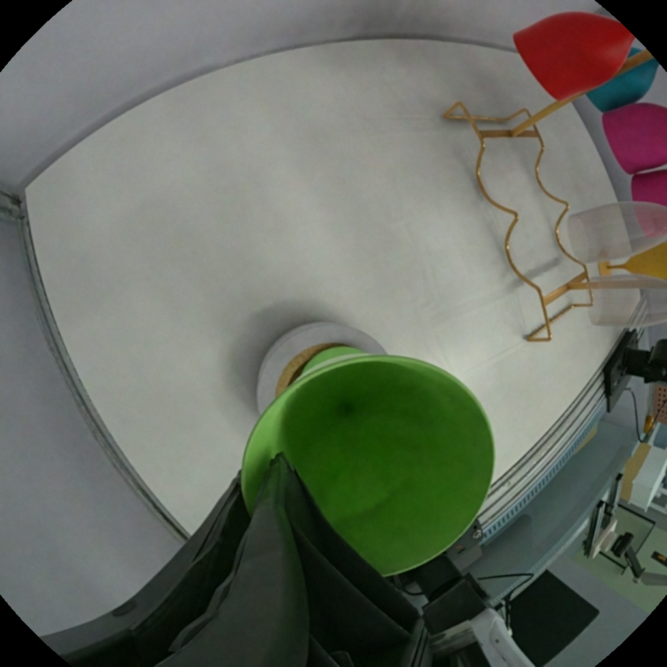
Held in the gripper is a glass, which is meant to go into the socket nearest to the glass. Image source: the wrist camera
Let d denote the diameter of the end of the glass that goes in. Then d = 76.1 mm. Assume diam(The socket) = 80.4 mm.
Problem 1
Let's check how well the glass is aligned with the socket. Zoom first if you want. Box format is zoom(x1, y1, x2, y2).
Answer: zoom(220, 260, 610, 650)
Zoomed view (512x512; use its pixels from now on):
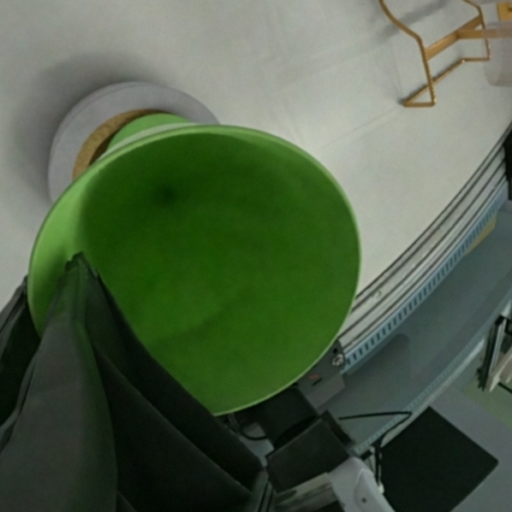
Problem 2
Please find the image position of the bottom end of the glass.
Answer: [161, 172]
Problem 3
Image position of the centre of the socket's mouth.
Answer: [145, 181]
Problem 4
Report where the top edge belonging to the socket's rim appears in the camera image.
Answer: [145, 122]
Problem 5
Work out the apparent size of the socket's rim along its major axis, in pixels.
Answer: 119 px
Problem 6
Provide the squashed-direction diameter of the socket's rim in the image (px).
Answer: 110 px
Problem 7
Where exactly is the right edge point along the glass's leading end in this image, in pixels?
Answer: [218, 169]
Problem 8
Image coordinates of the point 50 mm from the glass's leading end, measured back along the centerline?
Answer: [167, 189]
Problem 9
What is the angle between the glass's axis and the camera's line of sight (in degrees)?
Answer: 11 degrees
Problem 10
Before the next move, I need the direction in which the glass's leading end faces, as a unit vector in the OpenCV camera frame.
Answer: [-0.04, 0.01, 1.00]
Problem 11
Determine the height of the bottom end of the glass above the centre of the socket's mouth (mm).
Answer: 9.1 mm
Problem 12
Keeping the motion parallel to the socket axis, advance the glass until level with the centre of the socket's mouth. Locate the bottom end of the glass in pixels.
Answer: [157, 168]
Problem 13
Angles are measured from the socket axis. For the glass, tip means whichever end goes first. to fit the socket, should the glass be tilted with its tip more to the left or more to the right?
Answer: left
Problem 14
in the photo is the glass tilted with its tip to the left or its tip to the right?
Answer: right
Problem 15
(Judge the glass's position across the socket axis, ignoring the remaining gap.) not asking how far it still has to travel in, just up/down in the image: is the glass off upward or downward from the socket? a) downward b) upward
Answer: b
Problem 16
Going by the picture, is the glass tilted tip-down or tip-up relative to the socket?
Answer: tip-down
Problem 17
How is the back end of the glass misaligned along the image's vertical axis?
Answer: Tilted up
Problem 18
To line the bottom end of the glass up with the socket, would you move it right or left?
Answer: left
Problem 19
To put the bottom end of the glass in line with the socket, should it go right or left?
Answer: left
